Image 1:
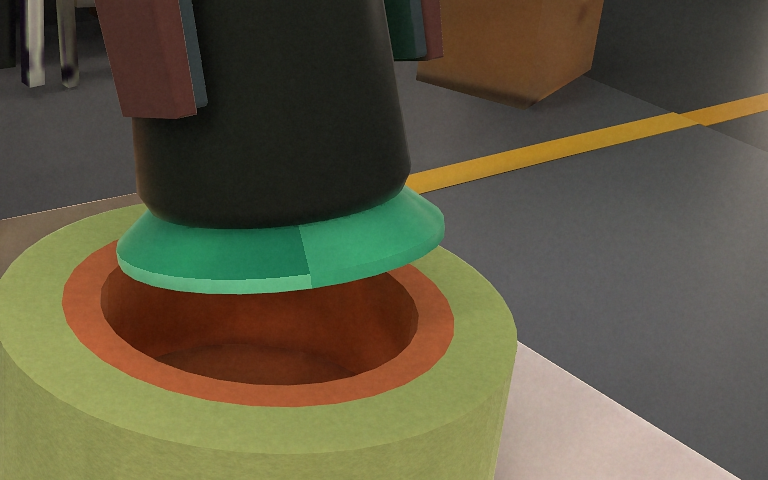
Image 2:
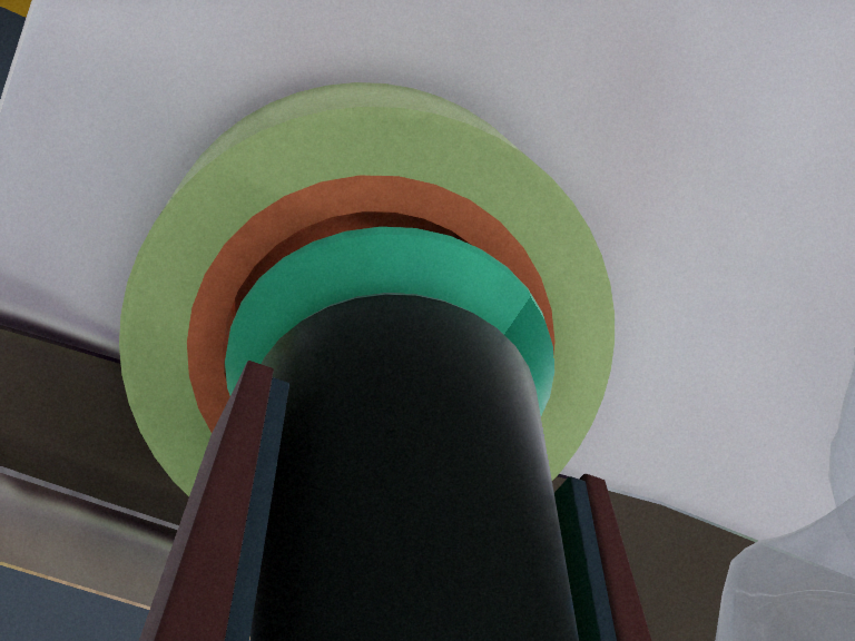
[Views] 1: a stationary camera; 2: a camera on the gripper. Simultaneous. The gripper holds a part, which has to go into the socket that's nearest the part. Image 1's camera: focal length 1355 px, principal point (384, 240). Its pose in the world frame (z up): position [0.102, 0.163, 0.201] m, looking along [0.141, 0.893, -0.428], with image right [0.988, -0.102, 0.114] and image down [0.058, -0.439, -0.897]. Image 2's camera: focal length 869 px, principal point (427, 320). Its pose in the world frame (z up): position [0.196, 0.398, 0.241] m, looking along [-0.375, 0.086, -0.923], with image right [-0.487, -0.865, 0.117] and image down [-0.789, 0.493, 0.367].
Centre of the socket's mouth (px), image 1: (261, 301)
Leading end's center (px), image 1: (282, 241)
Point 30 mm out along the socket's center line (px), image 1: (272, 179)
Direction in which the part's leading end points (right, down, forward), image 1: [0.07, 0.96, 0.28]
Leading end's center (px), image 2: (391, 370)
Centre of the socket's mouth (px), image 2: (375, 358)
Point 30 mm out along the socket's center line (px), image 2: (384, 419)
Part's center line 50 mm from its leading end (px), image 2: (394, 556)
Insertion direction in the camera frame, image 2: [-0.12, -0.37, 0.92]
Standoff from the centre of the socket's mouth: 17 mm
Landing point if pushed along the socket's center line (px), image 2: (385, 339)
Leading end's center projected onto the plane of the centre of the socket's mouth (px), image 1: (275, 312)

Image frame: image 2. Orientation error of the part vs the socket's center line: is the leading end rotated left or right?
Right

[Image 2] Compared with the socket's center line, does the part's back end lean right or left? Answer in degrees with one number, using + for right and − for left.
-5.6

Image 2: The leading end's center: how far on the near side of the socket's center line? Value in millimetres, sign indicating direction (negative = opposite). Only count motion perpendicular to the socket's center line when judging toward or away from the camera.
+5

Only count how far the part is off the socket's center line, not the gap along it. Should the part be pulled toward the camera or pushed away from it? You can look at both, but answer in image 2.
pushed

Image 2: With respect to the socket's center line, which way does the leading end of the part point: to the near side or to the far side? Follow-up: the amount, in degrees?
Near side, 12.8°

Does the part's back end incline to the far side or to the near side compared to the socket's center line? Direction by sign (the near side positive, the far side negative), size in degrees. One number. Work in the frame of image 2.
-12.8
